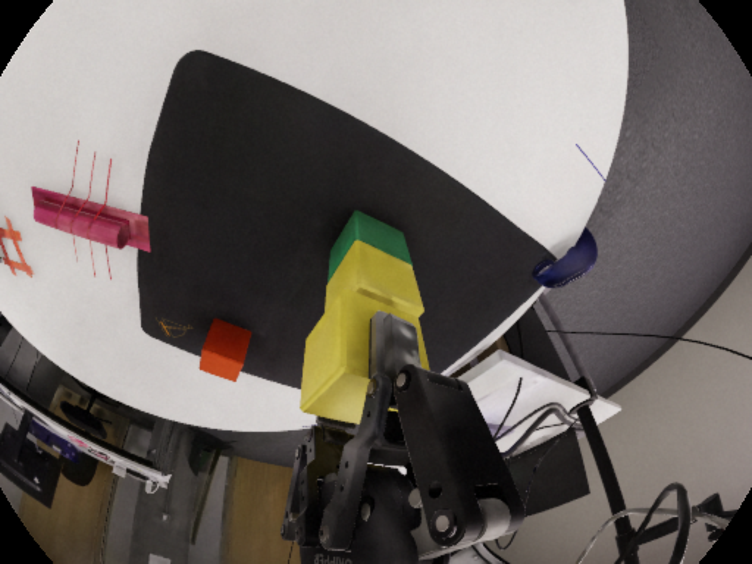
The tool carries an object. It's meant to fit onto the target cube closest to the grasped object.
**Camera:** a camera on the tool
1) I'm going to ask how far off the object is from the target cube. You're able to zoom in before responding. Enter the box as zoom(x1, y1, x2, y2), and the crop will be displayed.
zoom(260, 200, 490, 430)
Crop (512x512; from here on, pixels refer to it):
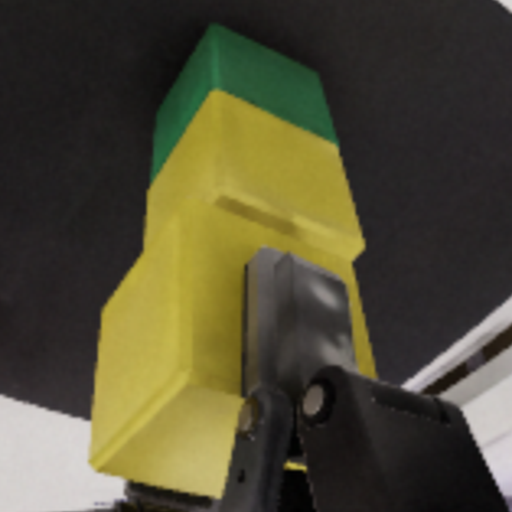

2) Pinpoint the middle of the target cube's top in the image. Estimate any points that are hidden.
[251, 275]

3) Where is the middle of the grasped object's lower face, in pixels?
[224, 284]

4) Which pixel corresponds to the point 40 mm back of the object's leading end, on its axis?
[230, 418]

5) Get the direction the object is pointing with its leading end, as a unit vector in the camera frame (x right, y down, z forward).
[-0.07, -0.65, 0.76]

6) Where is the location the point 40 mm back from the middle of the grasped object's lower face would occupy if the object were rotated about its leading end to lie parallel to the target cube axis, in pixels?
[231, 417]

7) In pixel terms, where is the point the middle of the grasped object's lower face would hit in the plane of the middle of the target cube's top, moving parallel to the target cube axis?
[222, 251]

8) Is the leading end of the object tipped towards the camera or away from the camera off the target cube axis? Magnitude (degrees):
towards, 0.4°

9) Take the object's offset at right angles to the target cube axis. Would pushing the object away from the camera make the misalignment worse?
No

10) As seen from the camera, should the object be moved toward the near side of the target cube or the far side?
far
